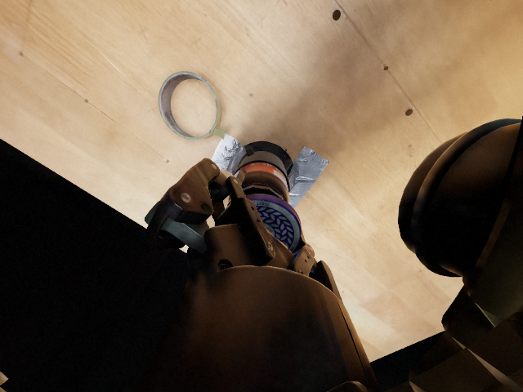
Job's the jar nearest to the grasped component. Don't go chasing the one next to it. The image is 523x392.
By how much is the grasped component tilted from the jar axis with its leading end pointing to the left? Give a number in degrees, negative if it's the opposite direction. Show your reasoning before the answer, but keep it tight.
Leading end at (260,229)
10 mm back along its center line: (259,236)
If it were straight, that would be at (260,236)
The difference has a component of 0.4 px to the left
At about 1.26 px/mm, that's 0.4 / 1.26 = 0.3 mm
Its tail end leans asin(0.3 / 10) = 2° that way, so its leading end points to the right
So: -2

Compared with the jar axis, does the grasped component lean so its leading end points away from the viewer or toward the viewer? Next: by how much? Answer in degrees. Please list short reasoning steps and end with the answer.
Leading end at (260,229)
10 mm back along its center line: (259,236)
If it were straight, that would be at (260,236)
The difference has a component of 0.5 px away from the viewer
At about 1.03 px/mm, that's 0.5 / 1.03 = 0.5 mm
Its tail end leans asin(0.5 / 10) = 3° that way, so its leading end points toward the viewer
So: Toward, 3°

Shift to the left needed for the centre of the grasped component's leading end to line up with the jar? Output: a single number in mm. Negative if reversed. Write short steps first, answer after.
Leading end at (260,229), jar at (256,215)
Gap along the axis ≈ 25.7 mm
Pushed straight on, it lands at (261,213)
Its miss has a component of 4.7 px to the right
Scale that way ≈ 1.02 px/mm
Offset = 4.7 / 1.02 = 4.6 mm
So: 4.6
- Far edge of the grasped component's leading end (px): (257,257)
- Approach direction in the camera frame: [0.03, -0.41, 0.91]
